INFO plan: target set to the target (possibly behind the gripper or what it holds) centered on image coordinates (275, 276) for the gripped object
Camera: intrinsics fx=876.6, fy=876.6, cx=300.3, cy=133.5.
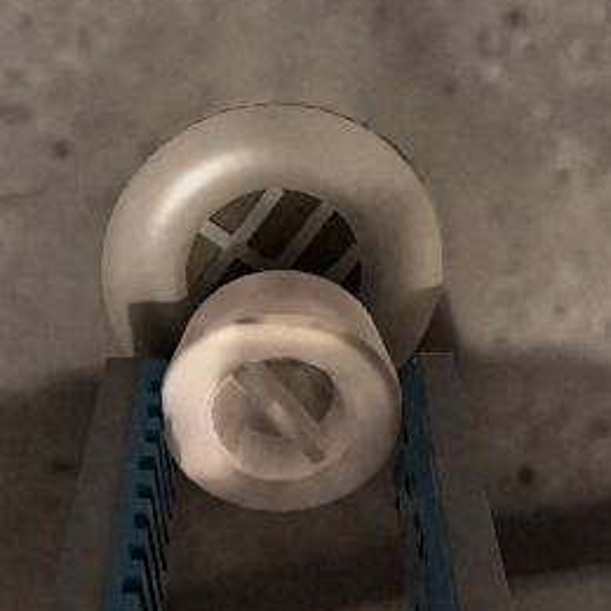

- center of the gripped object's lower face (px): (281, 353)
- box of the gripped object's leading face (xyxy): [182, 266, 380, 433]
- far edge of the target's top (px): (300, 420)
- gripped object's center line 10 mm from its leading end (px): (280, 392)
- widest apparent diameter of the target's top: 323 px
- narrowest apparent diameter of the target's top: 301 px
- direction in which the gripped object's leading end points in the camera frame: [-0.02, -0.36, 0.93]
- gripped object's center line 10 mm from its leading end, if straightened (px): (286, 383)
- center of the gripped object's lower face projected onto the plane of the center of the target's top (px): (278, 334)

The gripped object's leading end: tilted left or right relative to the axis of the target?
right

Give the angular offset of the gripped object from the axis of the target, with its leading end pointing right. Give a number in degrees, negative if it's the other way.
6

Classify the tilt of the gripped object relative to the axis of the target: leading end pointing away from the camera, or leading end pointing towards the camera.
towards

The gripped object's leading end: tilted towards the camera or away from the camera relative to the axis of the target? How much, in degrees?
9° towards

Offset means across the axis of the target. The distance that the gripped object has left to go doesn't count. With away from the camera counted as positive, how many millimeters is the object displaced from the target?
10 mm

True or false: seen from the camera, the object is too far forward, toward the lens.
False
